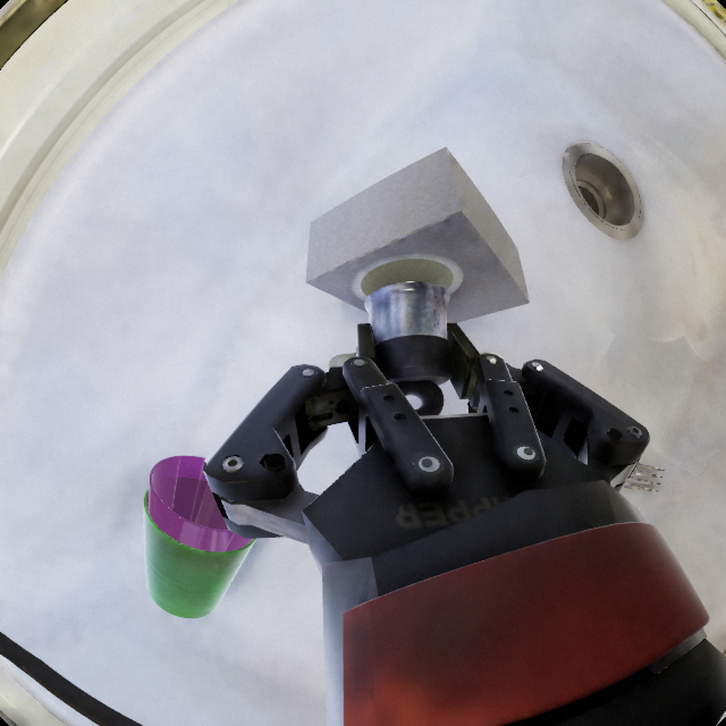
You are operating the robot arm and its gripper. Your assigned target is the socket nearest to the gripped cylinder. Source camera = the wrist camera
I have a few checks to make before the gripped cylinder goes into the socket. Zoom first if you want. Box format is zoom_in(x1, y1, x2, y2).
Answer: zoom_in(280, 220, 510, 450)
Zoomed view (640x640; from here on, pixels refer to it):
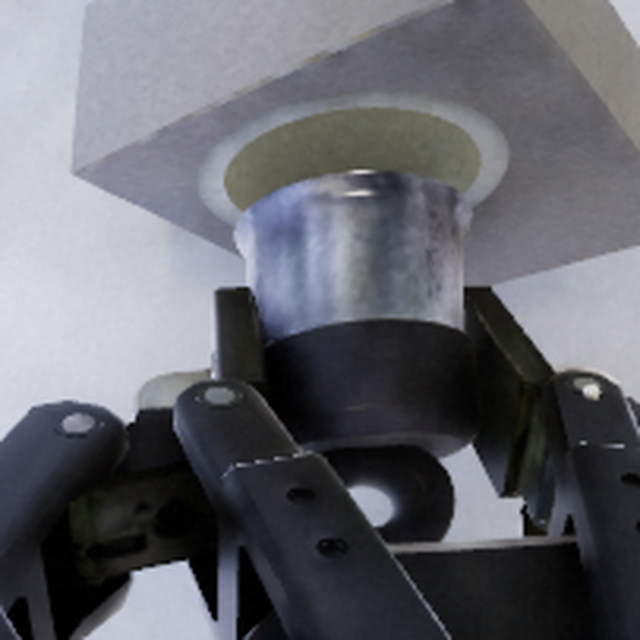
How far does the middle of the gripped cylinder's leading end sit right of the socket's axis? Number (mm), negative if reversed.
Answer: -0.5
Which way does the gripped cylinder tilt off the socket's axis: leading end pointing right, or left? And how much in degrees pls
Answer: 0°
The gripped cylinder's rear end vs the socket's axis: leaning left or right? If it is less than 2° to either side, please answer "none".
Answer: none
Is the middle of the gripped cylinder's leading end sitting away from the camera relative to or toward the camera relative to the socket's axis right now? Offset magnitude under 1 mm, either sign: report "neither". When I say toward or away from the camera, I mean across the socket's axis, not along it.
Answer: Away
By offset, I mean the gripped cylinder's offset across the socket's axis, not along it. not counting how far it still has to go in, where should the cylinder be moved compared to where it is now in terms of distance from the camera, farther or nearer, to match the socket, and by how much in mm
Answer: nearer, 12.8 mm
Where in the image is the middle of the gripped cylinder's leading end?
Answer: (353, 227)
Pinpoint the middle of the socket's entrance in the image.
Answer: (352, 177)
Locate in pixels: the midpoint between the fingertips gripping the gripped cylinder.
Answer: (349, 334)
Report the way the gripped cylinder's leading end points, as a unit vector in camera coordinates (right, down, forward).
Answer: [-0.01, -0.96, 0.29]
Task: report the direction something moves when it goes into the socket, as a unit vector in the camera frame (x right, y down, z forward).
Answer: [-0.01, -0.96, 0.29]
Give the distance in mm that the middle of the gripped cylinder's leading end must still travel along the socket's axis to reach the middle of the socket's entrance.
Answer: 3.0 mm
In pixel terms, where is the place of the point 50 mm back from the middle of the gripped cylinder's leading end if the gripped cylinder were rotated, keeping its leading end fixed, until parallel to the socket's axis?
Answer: (366, 505)
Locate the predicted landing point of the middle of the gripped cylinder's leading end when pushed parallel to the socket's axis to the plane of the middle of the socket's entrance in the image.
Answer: (352, 212)
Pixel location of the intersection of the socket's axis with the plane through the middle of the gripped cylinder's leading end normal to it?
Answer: (353, 193)
